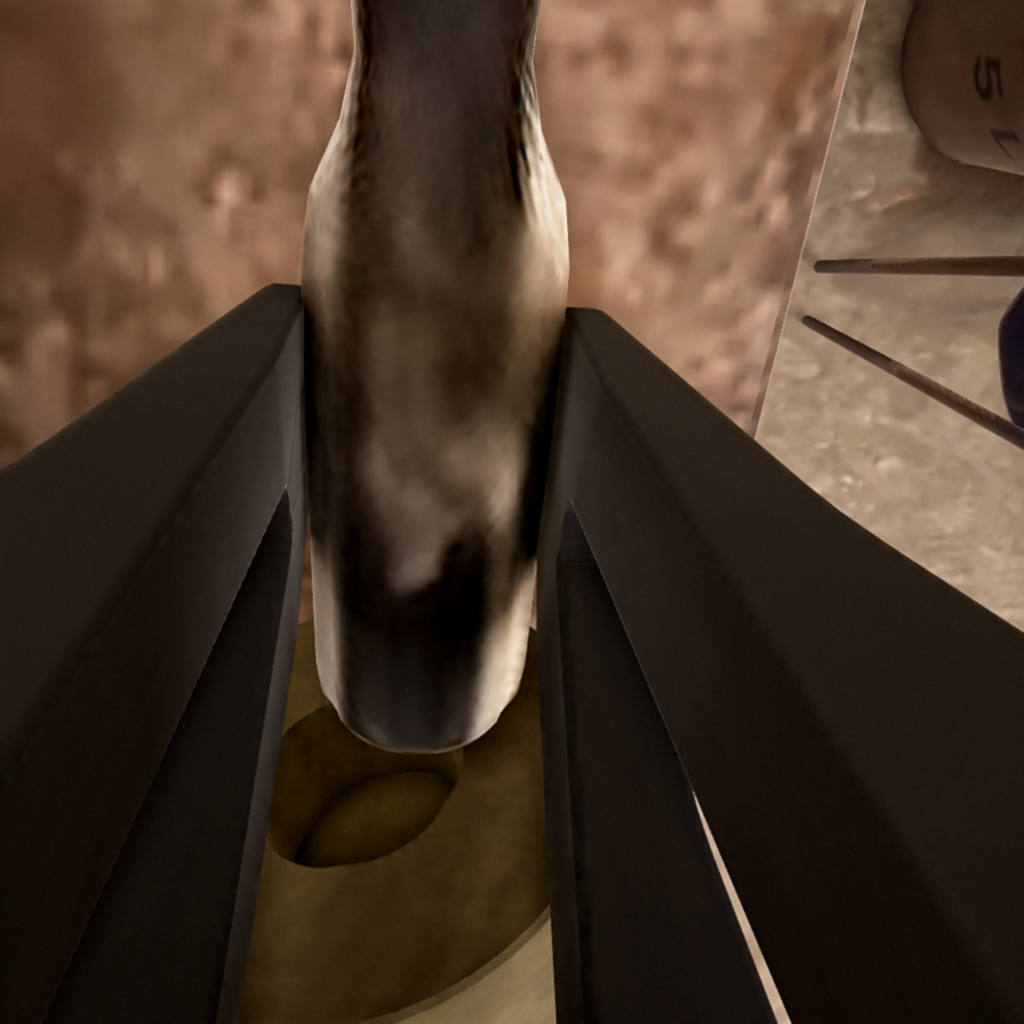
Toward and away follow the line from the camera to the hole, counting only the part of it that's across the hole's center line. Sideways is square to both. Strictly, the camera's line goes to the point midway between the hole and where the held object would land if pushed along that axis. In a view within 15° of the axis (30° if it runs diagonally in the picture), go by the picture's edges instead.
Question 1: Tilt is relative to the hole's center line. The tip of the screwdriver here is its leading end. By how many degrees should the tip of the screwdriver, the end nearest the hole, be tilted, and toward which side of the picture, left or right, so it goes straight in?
13.9° to the right

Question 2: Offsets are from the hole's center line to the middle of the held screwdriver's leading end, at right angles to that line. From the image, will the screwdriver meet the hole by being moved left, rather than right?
Yes

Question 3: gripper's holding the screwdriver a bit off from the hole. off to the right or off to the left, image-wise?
to the right
